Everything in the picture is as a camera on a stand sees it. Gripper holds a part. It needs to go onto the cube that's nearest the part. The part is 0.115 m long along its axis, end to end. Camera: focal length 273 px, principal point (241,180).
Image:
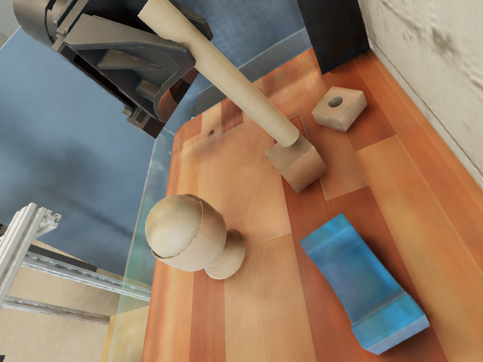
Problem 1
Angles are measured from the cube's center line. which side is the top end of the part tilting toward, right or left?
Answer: left
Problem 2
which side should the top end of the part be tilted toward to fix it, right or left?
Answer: right
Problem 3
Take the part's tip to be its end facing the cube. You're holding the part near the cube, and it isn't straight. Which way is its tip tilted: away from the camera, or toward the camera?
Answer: toward
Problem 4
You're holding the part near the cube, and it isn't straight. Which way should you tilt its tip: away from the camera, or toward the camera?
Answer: away
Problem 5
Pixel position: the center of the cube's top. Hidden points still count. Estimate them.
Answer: (287,149)
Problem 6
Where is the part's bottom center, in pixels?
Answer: (290,138)
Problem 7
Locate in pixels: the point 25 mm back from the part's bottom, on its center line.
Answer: (268,116)
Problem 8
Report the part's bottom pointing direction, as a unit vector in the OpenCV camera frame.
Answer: [0.68, 0.48, 0.55]
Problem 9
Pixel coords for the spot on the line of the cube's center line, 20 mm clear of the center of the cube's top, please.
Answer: (275,132)
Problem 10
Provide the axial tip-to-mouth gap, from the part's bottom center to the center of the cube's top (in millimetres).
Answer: 8
